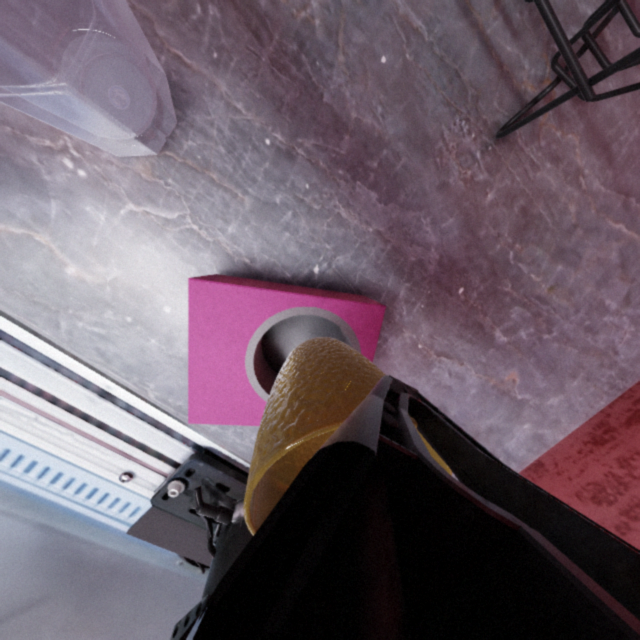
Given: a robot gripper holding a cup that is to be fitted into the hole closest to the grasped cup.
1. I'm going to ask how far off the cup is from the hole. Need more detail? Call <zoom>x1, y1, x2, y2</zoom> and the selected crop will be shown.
<zoom>170, 290, 380, 500</zoom>
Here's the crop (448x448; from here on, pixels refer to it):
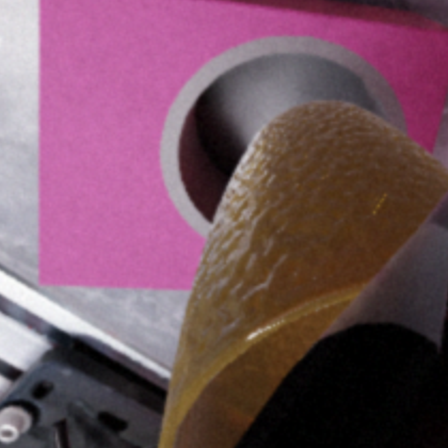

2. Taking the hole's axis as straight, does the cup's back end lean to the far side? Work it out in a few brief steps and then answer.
If it were straight, the cup would be seen about 29° from end-on
It's seen about 35° from end-on
Its back end leans 35 - 29 = 6° to the far side, so its leading end points to the near side
Answer: yes

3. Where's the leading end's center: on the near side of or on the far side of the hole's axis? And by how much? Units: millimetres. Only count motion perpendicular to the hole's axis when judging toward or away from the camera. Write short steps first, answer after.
Leading end at [321, 167], hole at [288, 156]
Gap along the axis ≈ 3.0 mm
Pushed straight in, it lands at [320, 163]
Its miss has a component of 12.9 px to the far side
Scale that way ≈ 2.72 px/mm
Offset = 12.9 / 2.72 = 4.7 mm
Answer: far side, 4.7 mm

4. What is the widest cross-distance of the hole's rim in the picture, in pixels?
215 px

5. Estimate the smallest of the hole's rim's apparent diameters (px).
193 px

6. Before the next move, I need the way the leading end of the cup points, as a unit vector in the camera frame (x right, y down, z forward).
[-0.14, -0.35, 0.93]

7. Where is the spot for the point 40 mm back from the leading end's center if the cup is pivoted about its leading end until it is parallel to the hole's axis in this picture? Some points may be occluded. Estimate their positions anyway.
[342, 249]

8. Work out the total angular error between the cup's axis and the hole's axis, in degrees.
5°
